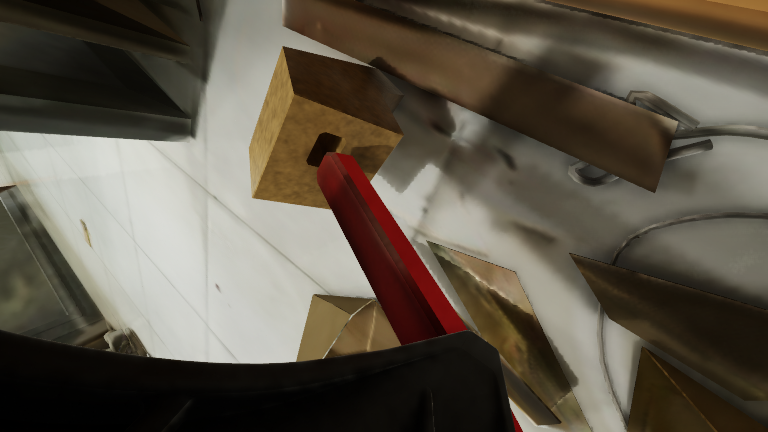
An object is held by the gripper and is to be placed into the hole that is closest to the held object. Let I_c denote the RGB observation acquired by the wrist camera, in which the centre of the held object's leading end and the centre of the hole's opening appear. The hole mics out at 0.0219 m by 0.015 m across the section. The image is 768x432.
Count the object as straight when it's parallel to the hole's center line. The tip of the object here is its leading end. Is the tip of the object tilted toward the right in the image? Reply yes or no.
no

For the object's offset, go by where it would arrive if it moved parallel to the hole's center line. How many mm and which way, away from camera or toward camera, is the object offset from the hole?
3.0 mm away from the camera.

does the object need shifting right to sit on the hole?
no
